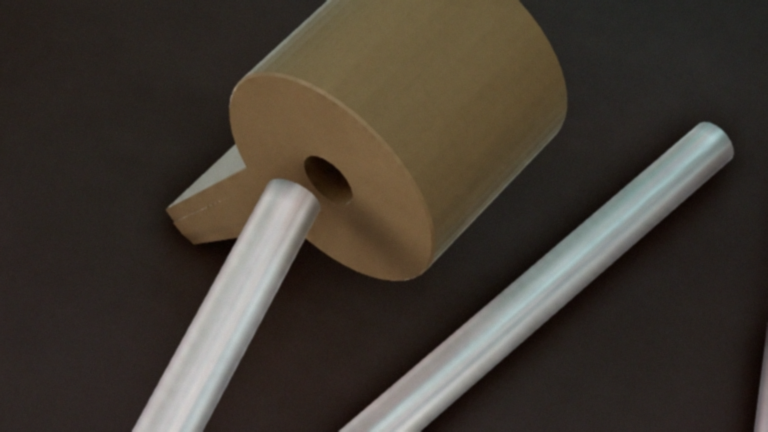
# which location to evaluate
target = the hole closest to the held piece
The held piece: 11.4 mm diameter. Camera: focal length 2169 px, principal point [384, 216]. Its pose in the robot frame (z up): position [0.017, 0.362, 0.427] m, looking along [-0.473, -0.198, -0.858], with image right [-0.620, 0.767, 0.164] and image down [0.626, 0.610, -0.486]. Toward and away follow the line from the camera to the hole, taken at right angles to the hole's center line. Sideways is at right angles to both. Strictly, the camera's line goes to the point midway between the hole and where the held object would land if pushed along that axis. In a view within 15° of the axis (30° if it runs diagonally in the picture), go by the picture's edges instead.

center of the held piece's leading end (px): [294, 196]
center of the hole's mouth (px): [328, 180]
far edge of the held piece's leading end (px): [284, 206]
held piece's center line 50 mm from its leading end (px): [179, 409]
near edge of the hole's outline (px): [339, 170]
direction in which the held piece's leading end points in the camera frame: [0.41, -0.79, 0.46]

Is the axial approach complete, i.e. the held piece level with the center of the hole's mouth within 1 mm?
no
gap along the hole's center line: 7 mm
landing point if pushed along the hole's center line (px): [317, 174]
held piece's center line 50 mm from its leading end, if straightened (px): [120, 365]

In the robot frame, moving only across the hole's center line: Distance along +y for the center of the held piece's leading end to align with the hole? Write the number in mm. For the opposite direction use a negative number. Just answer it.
3

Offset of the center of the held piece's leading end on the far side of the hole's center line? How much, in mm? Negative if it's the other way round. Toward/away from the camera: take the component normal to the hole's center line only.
1

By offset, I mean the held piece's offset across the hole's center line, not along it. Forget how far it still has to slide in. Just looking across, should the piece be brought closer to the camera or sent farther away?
closer

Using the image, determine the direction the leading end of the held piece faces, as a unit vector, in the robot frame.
[-0.96, -0.26, 0.05]

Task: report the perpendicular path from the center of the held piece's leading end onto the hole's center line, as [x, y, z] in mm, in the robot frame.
[0.0, 2.7, 0.7]

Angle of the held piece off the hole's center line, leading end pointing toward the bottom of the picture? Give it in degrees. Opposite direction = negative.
-15

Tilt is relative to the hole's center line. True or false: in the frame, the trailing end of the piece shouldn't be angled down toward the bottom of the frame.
True
